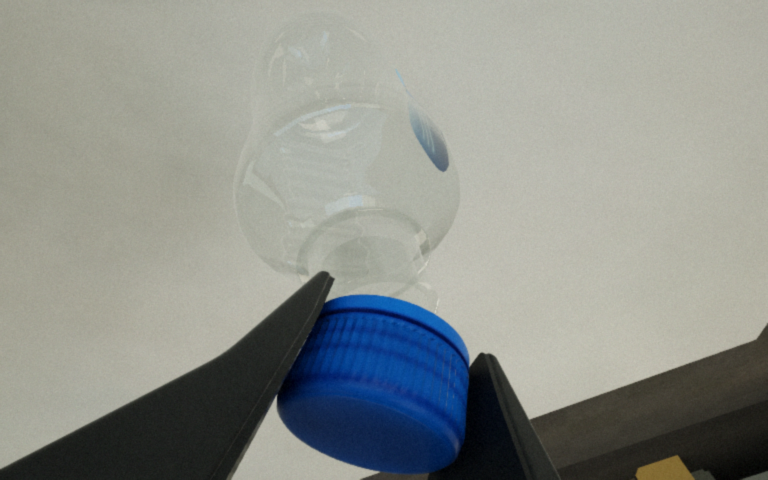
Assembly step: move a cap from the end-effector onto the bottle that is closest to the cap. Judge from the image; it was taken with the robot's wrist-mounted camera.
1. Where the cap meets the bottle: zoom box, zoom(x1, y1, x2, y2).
zoom(230, 190, 520, 480)
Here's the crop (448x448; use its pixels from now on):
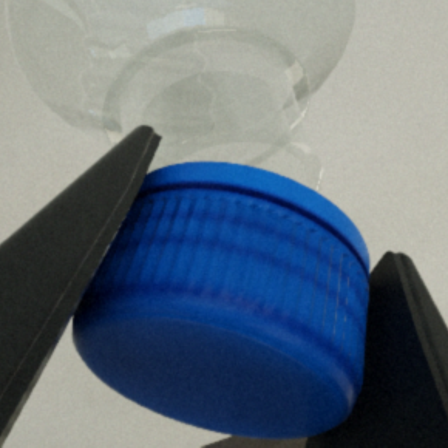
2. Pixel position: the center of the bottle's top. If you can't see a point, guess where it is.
(228, 198)
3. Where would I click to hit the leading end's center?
(239, 246)
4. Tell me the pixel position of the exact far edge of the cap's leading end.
(250, 311)
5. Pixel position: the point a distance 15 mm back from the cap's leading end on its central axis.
(210, 368)
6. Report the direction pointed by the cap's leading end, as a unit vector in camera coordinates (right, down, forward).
[0.21, -0.64, 0.74]
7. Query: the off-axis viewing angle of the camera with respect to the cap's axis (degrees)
58 degrees
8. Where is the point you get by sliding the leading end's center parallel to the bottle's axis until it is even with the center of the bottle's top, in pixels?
(228, 196)
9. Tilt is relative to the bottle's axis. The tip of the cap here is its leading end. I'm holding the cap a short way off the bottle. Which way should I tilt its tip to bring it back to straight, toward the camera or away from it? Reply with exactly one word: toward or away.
toward
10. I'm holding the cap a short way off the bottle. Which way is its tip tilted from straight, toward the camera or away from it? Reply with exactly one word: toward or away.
away
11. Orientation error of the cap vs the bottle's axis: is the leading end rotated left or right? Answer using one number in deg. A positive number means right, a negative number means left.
+23
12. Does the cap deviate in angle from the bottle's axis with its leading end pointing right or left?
Right
